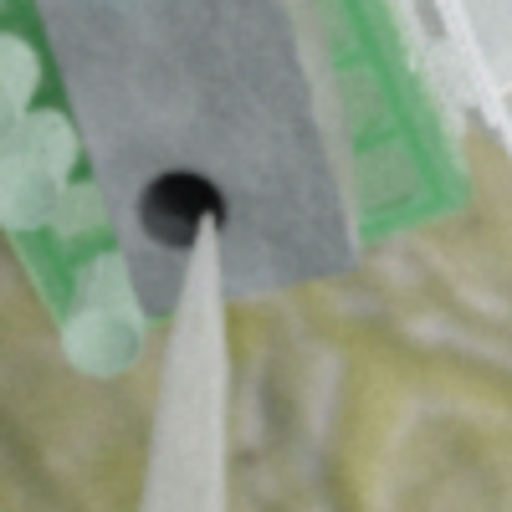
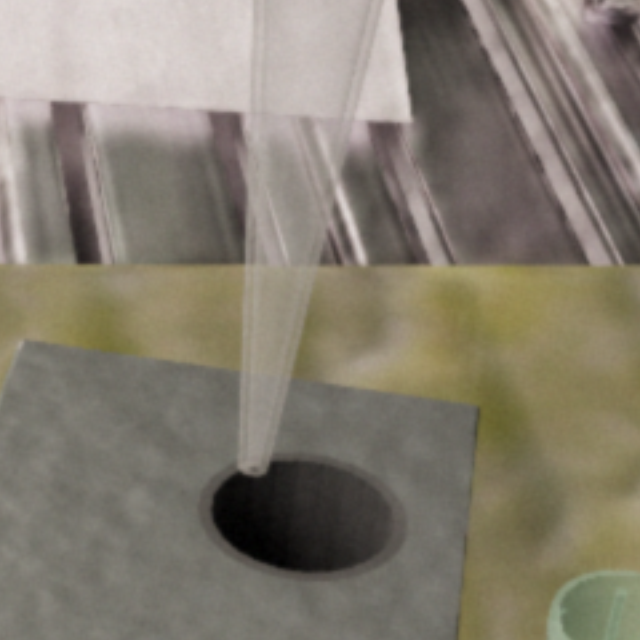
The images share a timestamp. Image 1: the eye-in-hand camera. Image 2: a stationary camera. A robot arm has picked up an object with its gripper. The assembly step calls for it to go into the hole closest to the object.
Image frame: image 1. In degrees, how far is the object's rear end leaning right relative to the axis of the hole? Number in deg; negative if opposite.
1.9

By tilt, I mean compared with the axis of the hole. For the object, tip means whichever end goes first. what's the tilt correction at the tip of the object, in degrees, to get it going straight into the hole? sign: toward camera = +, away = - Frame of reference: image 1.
-6.3°

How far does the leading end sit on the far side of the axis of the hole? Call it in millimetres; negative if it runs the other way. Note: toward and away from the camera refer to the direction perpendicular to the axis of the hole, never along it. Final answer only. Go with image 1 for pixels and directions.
-0.5
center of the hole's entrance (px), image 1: (182,210)
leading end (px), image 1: (208,218)
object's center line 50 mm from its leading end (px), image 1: (190,432)
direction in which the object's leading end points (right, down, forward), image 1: [0.12, -0.50, 0.86]
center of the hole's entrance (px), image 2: (302,514)
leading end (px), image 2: (252,468)
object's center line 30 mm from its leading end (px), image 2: (310,53)
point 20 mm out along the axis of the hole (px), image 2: (334,266)
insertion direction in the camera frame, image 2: [-0.07, 0.78, 0.62]
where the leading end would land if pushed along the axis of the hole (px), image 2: (249,496)
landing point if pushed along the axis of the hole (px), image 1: (209,211)

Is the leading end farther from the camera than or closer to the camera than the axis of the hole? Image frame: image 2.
farther

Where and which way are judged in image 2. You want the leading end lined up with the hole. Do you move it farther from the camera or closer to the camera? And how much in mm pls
closer, 1.4 mm

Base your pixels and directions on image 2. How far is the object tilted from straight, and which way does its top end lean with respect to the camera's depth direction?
6.5 degrees, top end away from the camera

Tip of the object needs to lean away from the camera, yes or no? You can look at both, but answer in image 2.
Yes
